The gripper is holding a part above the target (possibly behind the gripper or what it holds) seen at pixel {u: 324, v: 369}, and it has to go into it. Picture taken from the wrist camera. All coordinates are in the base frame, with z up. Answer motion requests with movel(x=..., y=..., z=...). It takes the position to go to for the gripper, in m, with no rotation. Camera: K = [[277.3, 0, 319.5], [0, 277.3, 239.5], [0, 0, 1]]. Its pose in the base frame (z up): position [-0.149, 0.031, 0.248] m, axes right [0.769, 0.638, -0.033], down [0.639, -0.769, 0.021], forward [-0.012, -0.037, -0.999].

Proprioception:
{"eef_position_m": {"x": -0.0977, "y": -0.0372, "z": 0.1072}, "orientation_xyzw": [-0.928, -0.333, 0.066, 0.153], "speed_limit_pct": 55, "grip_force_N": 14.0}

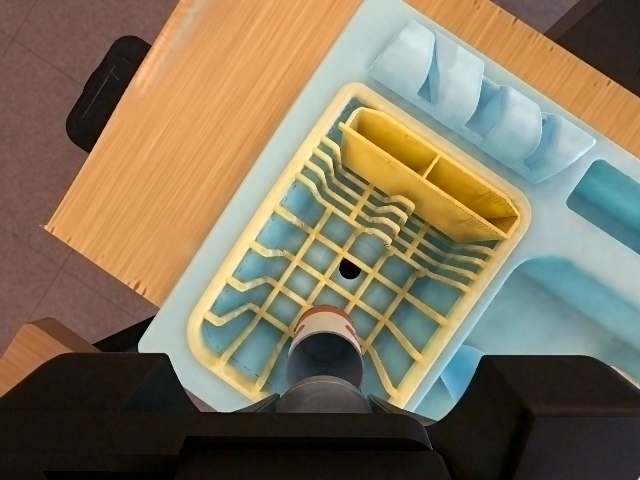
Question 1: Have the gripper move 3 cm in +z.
movel(x=-0.0977, y=-0.0372, z=0.1372)

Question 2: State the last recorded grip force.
14.0 N
